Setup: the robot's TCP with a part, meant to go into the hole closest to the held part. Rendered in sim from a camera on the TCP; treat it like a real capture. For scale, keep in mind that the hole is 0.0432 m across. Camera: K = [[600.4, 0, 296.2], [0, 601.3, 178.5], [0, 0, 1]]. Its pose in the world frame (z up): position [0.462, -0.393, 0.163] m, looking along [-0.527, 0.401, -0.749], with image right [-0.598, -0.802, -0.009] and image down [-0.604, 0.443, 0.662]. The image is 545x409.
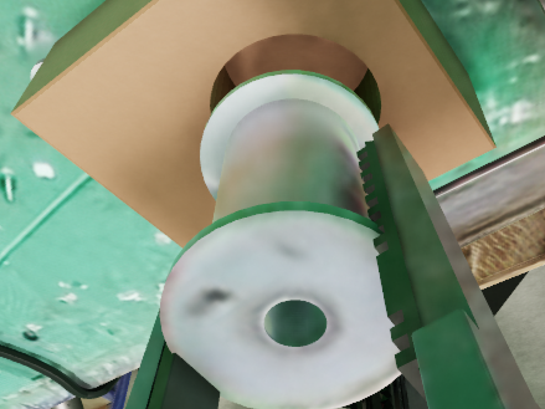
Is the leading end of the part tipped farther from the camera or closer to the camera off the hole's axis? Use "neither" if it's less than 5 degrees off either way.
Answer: farther

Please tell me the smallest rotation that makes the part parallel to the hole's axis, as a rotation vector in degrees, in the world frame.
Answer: [-8, -9, 0]

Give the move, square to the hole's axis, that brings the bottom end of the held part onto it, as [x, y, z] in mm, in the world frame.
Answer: [-0.2, -0.7, 0.0]

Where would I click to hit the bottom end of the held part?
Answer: (292, 156)

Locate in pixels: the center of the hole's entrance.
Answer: (295, 111)

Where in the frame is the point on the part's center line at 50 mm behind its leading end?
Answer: (291, 301)

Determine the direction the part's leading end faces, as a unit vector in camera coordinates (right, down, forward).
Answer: [-0.01, -0.49, 0.87]

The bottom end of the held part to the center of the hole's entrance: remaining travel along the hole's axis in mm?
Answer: 18 mm

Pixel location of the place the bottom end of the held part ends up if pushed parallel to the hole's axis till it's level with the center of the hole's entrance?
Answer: (293, 112)

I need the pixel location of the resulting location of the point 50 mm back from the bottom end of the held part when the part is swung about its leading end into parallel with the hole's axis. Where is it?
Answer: (287, 343)
